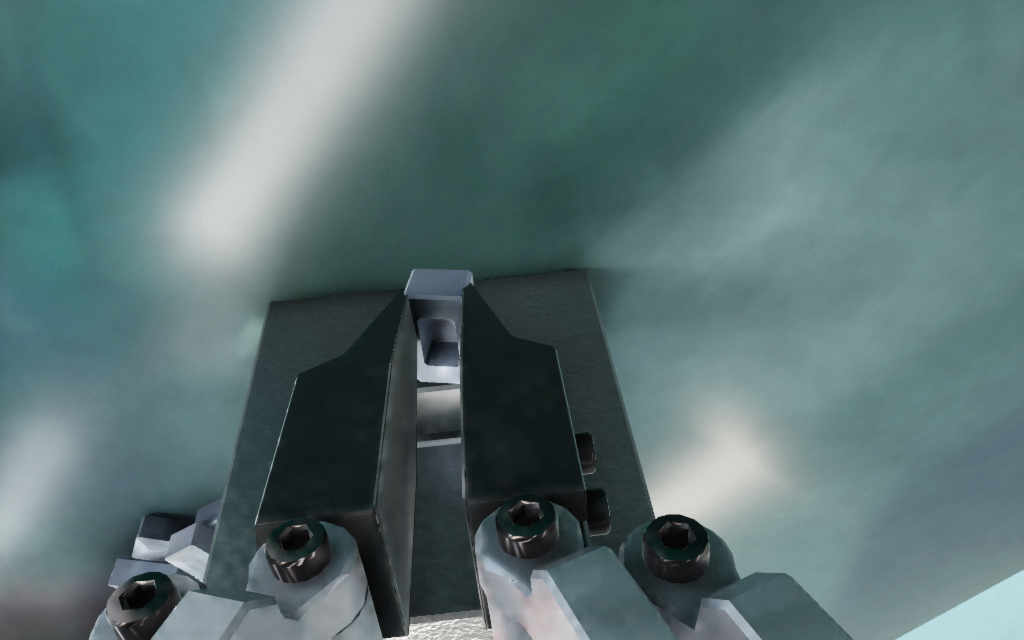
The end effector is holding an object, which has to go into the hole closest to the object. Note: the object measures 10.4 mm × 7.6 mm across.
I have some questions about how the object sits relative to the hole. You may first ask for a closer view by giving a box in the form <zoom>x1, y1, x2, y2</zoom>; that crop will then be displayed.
<zoom>280, 200, 570, 490</zoom>
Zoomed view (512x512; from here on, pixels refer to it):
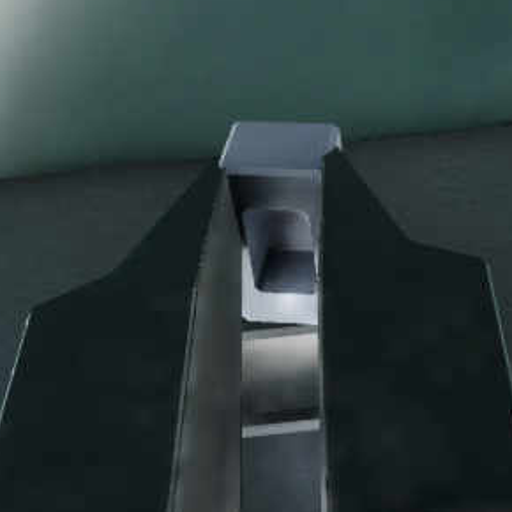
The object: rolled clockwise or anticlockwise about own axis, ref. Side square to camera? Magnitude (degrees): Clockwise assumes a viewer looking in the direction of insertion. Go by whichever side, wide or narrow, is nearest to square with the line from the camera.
17° clockwise
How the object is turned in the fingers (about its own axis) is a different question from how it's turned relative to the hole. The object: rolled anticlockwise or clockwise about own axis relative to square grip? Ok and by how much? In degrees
12° clockwise
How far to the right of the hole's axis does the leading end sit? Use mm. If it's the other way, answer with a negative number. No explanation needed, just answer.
2.3
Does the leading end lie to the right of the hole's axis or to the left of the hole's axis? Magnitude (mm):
2.3 mm right
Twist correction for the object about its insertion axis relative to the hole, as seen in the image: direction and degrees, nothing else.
counterclockwise 12°
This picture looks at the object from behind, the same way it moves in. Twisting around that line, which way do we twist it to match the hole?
Counterclockwise.
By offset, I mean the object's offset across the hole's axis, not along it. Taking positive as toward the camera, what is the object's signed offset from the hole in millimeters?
-1.6 mm
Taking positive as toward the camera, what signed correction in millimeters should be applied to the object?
+1.6 mm
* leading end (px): (299, 300)
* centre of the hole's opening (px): (290, 377)
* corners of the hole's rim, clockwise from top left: (219, 343), (357, 328), (364, 413), (217, 429)
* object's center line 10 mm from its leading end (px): (288, 225)
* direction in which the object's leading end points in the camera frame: [0.06, 0.77, 0.63]
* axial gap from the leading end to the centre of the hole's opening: 9.3 mm
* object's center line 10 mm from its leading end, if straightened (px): (288, 226)
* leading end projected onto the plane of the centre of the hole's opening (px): (309, 363)
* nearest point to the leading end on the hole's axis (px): (279, 315)
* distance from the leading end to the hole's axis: 2.8 mm
